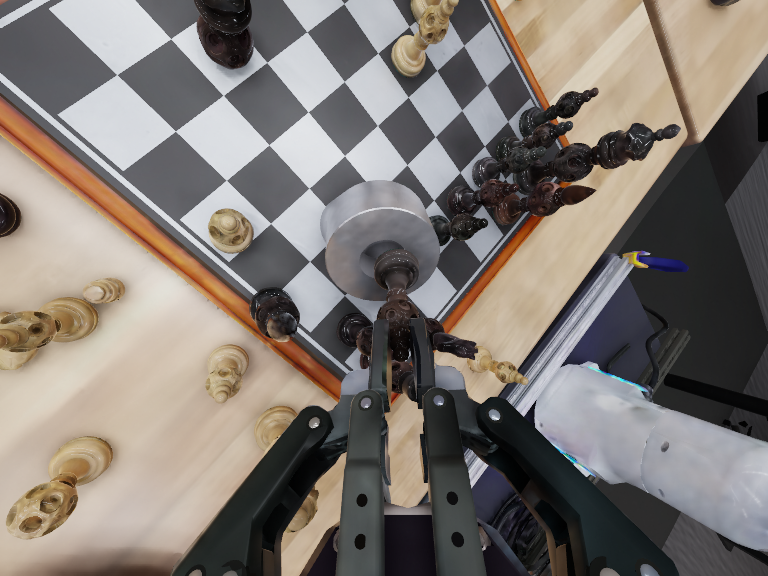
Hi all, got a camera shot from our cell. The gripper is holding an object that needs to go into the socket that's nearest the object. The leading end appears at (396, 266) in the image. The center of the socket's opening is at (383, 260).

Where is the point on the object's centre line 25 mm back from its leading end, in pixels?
(398, 293)

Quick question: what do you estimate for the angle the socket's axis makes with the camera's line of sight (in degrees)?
37

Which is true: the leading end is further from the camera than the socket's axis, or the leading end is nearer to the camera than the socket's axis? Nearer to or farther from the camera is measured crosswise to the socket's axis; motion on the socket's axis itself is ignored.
further

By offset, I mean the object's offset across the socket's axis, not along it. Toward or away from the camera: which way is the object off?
Away from the camera

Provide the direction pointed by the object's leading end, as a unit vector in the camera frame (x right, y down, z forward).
[-0.01, -0.68, 0.73]

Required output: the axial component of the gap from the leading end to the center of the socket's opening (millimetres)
5

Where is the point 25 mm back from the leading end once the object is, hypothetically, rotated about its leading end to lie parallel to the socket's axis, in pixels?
(402, 293)

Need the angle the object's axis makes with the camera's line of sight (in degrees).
39

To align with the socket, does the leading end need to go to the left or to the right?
left

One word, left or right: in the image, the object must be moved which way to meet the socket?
left

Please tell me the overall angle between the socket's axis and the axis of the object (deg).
6
